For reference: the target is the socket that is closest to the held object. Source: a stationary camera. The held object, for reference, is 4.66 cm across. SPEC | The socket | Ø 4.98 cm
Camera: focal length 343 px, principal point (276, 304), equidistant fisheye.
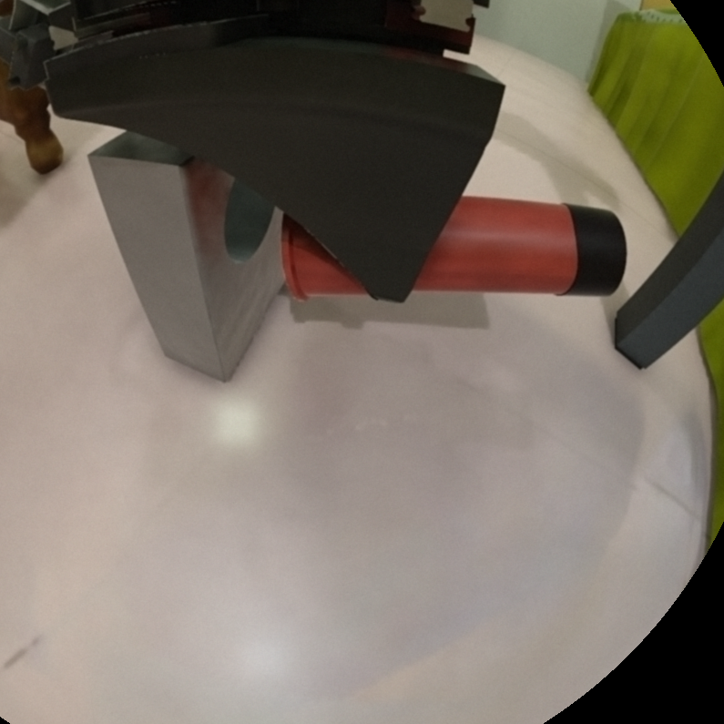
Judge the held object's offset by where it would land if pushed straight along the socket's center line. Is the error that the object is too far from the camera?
Yes
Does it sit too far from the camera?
Yes.
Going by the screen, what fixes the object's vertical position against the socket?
Bring it higher
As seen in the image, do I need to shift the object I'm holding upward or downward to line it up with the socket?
upward
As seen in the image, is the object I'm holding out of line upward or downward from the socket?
downward
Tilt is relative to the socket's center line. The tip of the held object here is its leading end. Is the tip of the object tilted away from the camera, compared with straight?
Yes
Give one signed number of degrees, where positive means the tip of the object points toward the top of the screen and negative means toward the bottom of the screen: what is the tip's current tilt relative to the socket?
-17
